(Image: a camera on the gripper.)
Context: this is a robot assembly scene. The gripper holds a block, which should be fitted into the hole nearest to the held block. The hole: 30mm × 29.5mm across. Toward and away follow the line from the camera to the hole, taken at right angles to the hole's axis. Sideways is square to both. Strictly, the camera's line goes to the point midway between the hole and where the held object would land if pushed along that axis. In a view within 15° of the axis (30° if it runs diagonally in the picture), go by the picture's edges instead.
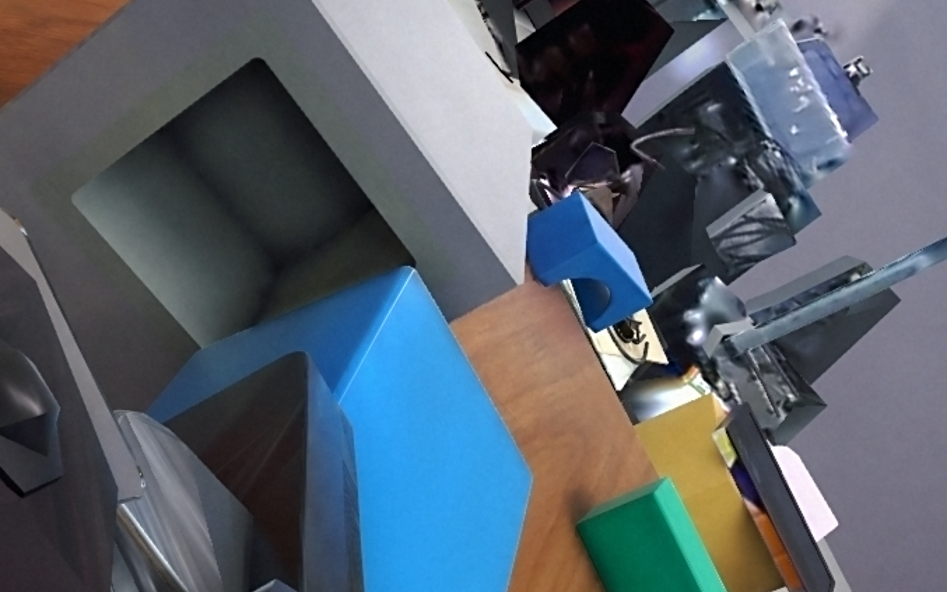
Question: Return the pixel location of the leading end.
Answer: (363, 411)
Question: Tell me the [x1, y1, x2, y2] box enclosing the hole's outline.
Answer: [66, 53, 420, 377]
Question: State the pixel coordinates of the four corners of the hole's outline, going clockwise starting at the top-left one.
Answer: (66, 197), (259, 53), (420, 265), (228, 377)
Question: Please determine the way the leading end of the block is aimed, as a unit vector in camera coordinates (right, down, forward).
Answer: [0.28, -0.52, 0.81]
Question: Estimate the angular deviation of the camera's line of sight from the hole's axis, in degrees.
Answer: 30°
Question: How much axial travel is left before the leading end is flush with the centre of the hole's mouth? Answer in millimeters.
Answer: 15.4 mm
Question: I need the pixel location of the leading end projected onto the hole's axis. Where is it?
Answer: (206, 296)
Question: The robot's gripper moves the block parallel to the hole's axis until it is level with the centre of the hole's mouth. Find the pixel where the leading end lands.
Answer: (382, 337)
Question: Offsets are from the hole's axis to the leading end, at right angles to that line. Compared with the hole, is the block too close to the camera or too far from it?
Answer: Too far
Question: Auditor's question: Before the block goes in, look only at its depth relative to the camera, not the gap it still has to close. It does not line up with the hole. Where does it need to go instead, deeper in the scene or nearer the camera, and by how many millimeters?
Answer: Nearer the camera, 6.5 mm
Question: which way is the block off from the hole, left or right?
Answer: right
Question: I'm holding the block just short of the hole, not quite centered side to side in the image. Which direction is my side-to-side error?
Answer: Rightward.
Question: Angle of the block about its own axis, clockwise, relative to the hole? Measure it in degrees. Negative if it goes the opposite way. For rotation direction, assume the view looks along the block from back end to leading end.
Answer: 6
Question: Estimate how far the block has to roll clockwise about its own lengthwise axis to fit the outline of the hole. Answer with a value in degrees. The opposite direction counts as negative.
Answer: -6
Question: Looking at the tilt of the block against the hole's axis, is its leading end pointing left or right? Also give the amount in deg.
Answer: Right, 7°
